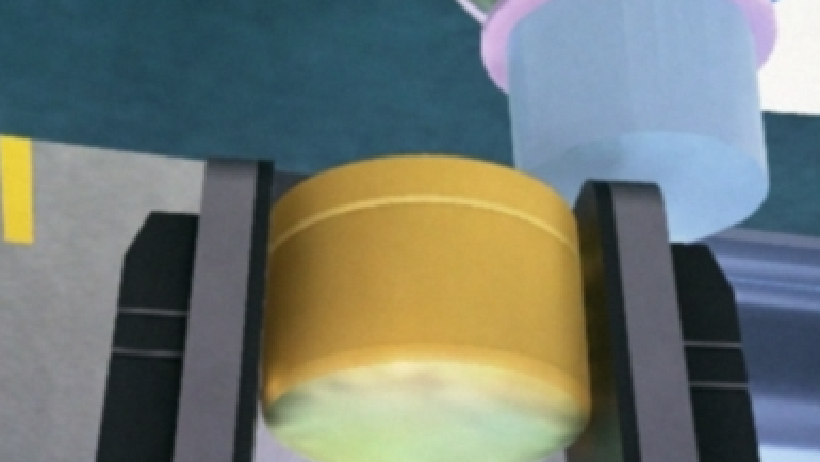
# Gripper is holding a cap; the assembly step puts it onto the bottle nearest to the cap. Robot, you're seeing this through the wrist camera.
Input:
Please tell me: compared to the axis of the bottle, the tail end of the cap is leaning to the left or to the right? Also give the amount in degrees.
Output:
1 degree right
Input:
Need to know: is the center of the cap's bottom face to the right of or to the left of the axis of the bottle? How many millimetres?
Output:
23.5 mm left
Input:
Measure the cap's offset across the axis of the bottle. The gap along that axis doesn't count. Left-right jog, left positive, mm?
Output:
-23.5 mm
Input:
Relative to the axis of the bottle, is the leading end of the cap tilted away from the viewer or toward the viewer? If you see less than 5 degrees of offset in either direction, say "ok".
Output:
ok
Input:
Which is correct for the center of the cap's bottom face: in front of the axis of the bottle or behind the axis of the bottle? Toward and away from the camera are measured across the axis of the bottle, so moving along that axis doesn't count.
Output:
In front
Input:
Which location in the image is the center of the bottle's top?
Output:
(641, 194)
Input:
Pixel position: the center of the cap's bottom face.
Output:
(420, 233)
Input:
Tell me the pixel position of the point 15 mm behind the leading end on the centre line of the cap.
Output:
(422, 369)
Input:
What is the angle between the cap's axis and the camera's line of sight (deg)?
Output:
62
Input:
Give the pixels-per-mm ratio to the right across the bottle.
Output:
9.3
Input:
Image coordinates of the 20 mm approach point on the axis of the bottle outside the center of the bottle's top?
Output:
(657, 366)
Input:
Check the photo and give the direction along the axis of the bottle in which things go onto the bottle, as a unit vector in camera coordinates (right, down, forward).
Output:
[0.04, -0.84, 0.53]
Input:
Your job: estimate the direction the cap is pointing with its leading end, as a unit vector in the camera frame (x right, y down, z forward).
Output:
[0.02, -0.83, 0.56]
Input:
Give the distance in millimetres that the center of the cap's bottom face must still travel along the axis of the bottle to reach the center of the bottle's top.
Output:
8.8 mm
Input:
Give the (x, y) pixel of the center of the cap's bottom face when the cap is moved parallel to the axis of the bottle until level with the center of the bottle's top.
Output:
(420, 159)
